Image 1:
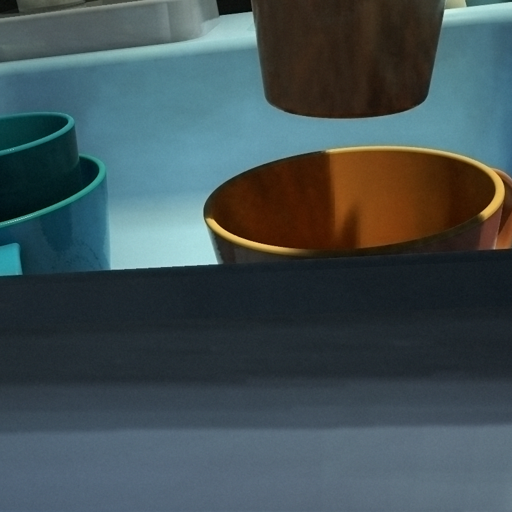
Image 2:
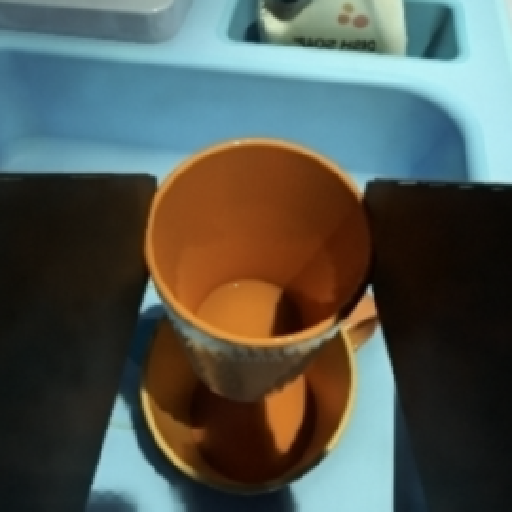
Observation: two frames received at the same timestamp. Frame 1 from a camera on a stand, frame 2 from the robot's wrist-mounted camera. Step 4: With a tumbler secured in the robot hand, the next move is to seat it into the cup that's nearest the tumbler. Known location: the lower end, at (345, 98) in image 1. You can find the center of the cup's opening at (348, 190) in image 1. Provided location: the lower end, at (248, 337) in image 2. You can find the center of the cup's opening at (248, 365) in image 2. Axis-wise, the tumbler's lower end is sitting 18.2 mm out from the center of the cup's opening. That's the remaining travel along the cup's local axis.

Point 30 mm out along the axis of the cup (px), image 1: (337, 35)
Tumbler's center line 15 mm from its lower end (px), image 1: (346, 15)
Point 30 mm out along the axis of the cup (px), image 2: (243, 319)
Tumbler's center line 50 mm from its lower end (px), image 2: (261, 234)
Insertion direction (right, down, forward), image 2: [0.01, 0.67, 0.74]
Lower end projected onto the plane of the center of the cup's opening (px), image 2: (250, 363)
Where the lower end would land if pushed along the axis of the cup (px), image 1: (350, 189)
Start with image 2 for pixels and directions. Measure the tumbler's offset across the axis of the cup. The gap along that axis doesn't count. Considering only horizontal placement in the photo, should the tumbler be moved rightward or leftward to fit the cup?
It should be moved leftward.
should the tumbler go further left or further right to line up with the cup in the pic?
further left
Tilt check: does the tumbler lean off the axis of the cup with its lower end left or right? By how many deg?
Left, 5°
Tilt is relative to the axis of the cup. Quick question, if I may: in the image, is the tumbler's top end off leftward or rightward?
It is off 5° rightward.
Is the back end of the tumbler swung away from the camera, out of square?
No
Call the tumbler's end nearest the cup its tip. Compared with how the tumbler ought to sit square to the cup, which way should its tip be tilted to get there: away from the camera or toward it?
Toward it
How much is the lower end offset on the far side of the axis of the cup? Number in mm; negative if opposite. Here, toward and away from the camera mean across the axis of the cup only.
0.4
